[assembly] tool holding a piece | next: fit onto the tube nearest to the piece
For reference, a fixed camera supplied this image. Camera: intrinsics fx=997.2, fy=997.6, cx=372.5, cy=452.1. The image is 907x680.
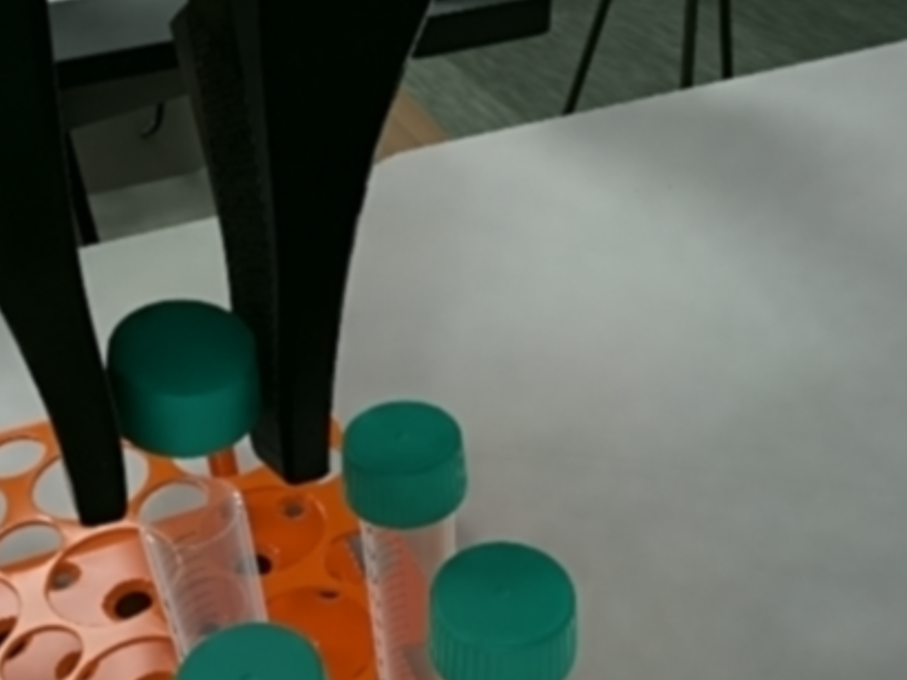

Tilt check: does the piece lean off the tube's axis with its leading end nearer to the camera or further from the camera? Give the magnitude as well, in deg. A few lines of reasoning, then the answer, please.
Leading end at [184, 403]
10 mm back along its center line: [182, 351]
If it were straight, that would be at [170, 345]
The difference has a component of 7.2 px nearer to the camera
At about 4.07 px/mm, that's 7.2 / 4.07 = 1.8 mm
Its back end leans asin(1.8 / 10) = 10° that way, so its leading end points further from the camera
Final answer: further, 10°

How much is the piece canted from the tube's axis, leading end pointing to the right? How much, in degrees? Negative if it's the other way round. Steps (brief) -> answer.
Leading end at [184, 403]
10 mm back along its center line: [182, 351]
If it were straight, that would be at [170, 345]
The difference has a component of 10.9 px to the right
At about 7.52 px/mm, that's 10.9 / 7.52 = 1.4 mm
Its back end leans asin(1.4 / 10) = 8° that way, so its leading end points to the left
Final answer: -8

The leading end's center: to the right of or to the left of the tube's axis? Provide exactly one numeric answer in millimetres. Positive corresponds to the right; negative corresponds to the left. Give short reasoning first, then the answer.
Leading end at [184, 403], tube at [190, 511]
Gap along the axis ≈ 20.2 mm
Pushed straight on, it lands at [208, 506]
Its miss has a component of 18.7 px to the right
Scale that way ≈ 6.57 px/mm
Offset = 18.7 / 6.57 = 2.8 mm
Final answer: +2.8

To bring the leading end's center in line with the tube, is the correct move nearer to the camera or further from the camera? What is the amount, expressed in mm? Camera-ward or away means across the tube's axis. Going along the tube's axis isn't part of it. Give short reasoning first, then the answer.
Leading end at [184, 403], tube at [190, 511]
Gap along the axis ≈ 20.2 mm
Pushed straight on, it lands at [208, 506]
Its miss has a component of 0.5 px further from the camera
Scale that way ≈ 4.33 px/mm
Offset = 0.5 / 4.33 = 0.1 mm
Final answer: nearer, 0.1 mm
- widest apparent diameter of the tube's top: 108 px
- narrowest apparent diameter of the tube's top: 71 px
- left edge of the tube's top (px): [137, 525]
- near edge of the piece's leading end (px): [196, 459]
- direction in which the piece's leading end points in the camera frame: [-0.12, 0.66, 0.74]
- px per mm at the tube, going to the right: 6.6
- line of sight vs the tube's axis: 48°
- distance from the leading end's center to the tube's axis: 2.9 mm
